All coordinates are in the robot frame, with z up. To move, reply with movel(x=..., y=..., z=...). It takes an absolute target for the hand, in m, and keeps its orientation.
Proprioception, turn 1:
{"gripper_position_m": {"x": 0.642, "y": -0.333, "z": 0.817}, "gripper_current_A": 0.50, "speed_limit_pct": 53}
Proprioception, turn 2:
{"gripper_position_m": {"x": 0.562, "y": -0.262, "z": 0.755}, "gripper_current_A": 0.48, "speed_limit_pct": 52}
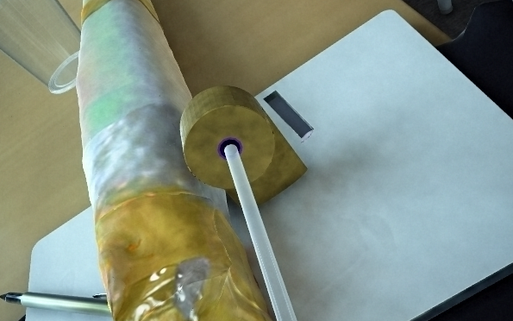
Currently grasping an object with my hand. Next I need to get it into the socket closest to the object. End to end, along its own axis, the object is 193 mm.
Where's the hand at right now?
{"x": 0.562, "y": -0.262, "z": 0.755}
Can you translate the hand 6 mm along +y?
movel(x=0.562, y=-0.256, z=0.755)
